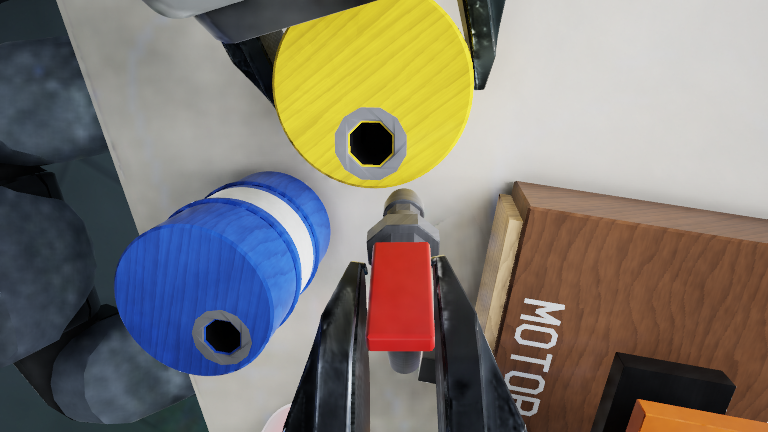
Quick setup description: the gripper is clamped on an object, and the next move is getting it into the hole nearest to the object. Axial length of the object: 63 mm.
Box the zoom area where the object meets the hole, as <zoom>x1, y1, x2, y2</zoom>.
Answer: <zoom>260, 100, 520, 360</zoom>
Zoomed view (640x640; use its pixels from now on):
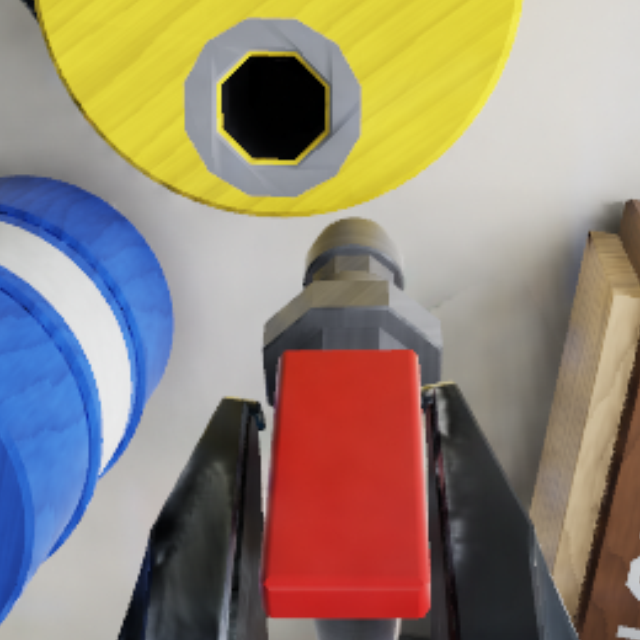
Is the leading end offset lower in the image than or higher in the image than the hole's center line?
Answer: Lower
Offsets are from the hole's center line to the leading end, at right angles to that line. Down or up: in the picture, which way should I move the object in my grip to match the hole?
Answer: up
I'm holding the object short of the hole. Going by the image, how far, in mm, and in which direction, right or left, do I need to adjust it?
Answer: 11 mm, left
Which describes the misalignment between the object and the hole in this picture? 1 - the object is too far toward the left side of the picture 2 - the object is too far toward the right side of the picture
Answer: 2
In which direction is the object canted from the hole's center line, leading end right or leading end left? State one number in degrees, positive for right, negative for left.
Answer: -5
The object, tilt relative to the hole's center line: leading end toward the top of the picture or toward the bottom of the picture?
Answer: Up
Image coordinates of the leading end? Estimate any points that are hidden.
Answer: x=354, y=248
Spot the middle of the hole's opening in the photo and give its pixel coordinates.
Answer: x=272, y=109
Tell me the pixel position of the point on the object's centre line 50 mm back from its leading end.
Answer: x=350, y=569
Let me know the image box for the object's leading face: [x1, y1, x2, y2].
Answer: [312, 213, 396, 281]
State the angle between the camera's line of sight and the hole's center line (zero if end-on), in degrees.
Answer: 13°
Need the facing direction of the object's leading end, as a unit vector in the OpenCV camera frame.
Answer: [0.04, -0.60, 0.80]
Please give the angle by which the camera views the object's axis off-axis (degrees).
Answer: 35°
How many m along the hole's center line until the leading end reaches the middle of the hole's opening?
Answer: Unclear from nearly end-on: roughly 0.000 to 0.011 m. A look from the side would help.
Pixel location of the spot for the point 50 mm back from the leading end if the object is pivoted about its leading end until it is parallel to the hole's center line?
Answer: x=301, y=405
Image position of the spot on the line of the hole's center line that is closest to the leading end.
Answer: x=267, y=114
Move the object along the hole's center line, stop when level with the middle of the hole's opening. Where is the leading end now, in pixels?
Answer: x=357, y=239
